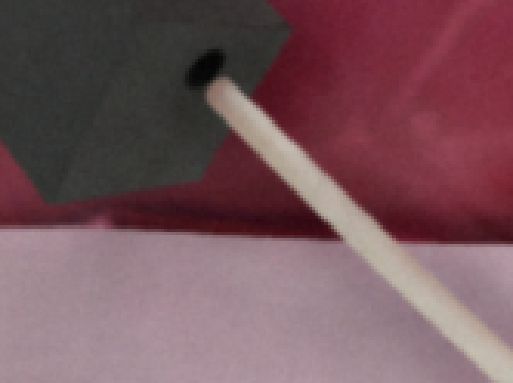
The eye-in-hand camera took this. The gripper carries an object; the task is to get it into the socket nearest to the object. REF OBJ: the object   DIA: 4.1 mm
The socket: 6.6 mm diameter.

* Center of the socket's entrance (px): (205, 69)
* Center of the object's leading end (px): (216, 88)
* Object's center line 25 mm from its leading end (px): (337, 208)
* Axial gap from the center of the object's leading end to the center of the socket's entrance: 3.2 mm
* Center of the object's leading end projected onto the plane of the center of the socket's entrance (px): (202, 73)
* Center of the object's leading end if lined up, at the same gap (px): (219, 83)
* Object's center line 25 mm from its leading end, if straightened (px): (334, 212)

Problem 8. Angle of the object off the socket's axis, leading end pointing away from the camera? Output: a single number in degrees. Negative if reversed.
1
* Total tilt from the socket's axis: 2 deg
